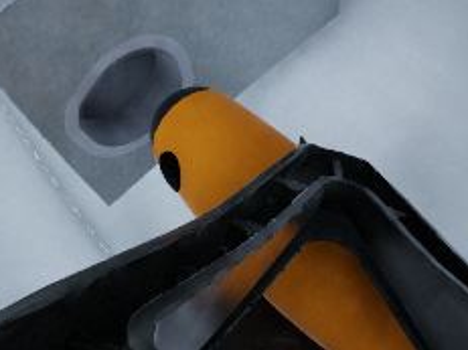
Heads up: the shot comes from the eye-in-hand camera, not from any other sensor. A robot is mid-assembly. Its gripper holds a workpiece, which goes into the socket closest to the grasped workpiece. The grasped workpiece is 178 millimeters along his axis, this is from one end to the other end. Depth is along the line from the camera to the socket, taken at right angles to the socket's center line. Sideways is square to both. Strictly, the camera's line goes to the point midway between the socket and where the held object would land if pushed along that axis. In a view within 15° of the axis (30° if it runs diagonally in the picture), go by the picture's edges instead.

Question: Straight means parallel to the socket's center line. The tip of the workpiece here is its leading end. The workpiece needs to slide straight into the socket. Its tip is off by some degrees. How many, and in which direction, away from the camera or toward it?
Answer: 7 degrees, away from the camera.

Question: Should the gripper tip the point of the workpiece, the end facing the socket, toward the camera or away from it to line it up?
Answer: Toward the camera

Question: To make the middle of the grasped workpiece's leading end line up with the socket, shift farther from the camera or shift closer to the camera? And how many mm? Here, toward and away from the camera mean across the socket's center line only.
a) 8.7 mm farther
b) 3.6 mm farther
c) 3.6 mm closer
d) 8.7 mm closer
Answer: c

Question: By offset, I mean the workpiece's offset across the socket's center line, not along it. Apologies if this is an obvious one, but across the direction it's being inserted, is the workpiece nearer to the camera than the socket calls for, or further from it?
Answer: further
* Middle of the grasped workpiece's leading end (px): (181, 117)
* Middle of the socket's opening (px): (133, 99)
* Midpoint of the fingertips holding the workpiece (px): (306, 227)
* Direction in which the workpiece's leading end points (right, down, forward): [-0.64, -0.57, 0.51]
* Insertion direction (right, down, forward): [-0.70, -0.59, 0.40]
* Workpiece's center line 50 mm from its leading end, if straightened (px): (339, 259)
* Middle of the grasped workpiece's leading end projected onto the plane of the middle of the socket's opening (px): (153, 92)
